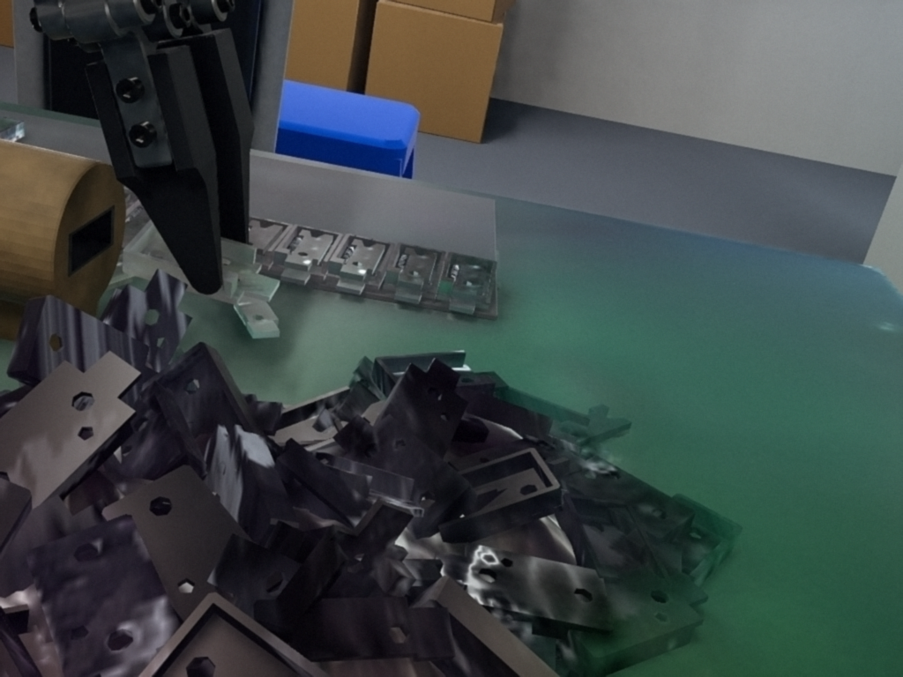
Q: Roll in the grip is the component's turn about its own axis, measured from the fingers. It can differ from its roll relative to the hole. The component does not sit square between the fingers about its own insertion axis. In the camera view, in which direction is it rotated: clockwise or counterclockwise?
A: Counterclockwise

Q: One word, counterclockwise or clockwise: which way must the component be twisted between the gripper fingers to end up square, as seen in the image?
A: clockwise

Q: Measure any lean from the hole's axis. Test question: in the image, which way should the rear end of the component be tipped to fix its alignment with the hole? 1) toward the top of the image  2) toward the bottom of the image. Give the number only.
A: 1

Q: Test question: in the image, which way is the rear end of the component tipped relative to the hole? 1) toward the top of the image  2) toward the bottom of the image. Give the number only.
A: 2

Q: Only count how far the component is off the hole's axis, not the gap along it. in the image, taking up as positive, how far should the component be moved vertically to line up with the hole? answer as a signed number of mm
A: -1.6 mm

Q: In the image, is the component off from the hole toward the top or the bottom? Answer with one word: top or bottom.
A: top

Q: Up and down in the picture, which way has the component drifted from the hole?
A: Up

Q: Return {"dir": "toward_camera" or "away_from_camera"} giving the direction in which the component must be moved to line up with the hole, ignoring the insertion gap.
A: {"dir": "away_from_camera"}

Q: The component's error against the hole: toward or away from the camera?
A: Toward

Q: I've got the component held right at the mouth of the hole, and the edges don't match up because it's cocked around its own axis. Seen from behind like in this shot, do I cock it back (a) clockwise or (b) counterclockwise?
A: a

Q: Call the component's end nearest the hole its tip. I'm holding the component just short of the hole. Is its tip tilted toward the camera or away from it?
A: Toward the camera.

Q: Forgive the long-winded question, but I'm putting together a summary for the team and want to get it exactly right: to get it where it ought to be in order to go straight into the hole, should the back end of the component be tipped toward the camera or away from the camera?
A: Toward

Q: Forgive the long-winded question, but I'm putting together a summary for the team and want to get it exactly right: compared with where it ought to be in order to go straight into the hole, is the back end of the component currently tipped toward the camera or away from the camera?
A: Away
